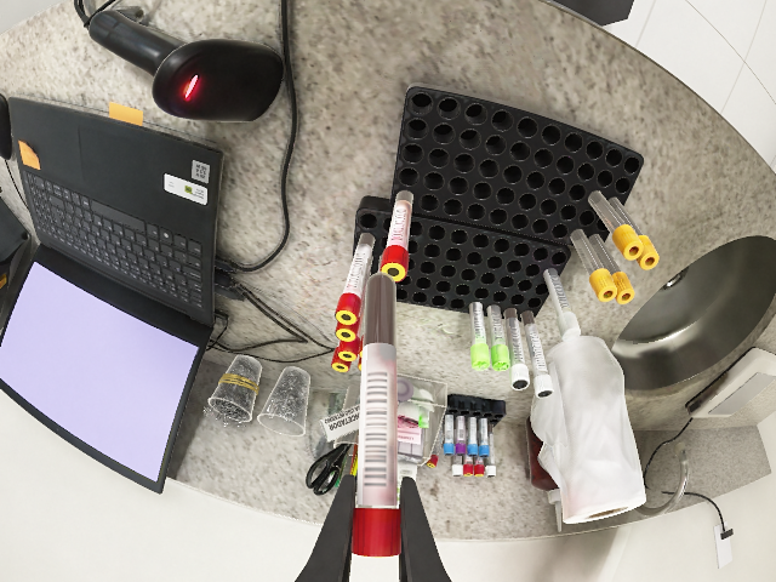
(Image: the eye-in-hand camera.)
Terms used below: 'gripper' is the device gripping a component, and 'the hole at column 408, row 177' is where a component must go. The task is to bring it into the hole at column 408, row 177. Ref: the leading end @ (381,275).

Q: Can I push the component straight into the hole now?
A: Not yet. Tilt the component's rear end 7 degrees left and 10 degrees to the near side, pivoting on its leading end. Shift the component 5.8 mm right and 4.2 mm to the far side. Then push it straight in.
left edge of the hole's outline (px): (399,175)
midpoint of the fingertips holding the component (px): (378,482)
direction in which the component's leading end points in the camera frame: [0.01, -0.81, 0.59]
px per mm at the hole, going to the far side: 1.3
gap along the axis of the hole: 114.3 mm
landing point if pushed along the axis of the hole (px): (401,170)
